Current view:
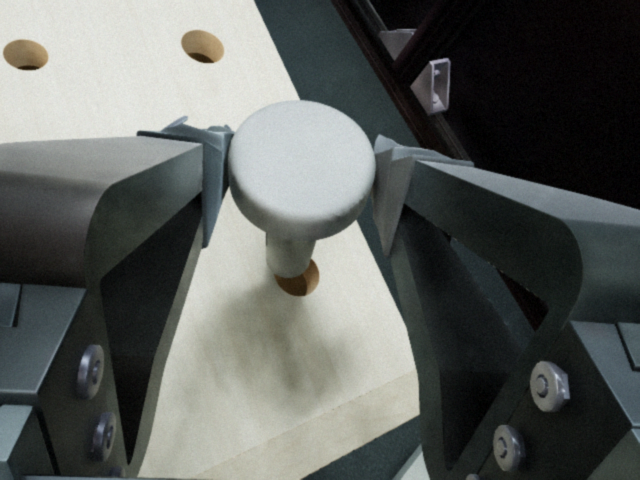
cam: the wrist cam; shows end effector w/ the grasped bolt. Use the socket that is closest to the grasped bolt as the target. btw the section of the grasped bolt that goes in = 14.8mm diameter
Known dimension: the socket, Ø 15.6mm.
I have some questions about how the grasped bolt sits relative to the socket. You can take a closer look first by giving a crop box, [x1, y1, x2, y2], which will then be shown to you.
[220, 120, 420, 320]
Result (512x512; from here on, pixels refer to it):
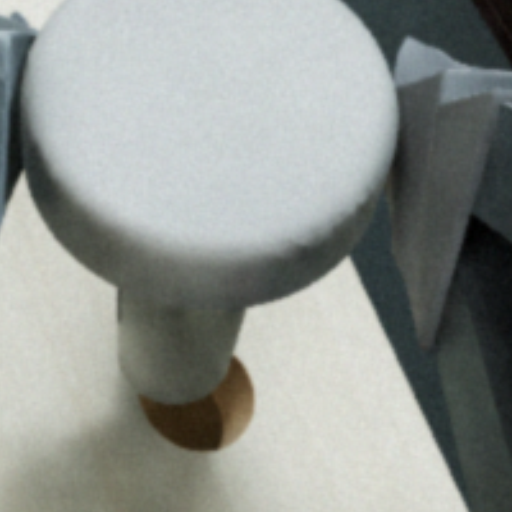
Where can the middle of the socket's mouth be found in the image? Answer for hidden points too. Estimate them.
(197, 392)
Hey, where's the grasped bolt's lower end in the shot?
(173, 352)
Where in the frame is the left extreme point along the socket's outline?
(138, 384)
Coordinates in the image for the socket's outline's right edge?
(254, 400)
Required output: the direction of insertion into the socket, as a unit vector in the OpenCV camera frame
[-0.37, 0.40, 0.84]
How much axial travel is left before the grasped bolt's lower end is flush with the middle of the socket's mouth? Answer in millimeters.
2.2 mm
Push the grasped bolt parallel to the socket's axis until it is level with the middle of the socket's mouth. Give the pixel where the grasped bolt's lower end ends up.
(168, 359)
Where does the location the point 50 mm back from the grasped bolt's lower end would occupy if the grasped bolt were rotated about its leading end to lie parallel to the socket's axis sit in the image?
(340, 154)
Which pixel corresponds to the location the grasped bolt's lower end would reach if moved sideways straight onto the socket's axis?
(203, 386)
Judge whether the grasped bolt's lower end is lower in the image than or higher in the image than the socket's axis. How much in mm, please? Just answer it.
higher, 4.0 mm
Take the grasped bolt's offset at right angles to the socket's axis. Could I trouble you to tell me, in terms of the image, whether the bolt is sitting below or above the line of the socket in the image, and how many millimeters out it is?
Above, 4.0 mm
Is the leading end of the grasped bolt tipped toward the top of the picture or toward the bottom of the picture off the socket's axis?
down
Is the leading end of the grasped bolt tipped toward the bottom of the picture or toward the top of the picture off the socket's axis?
down
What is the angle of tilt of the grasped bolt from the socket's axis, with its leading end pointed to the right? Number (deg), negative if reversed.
+14
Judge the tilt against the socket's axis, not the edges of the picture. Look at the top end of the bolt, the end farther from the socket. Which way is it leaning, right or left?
Left
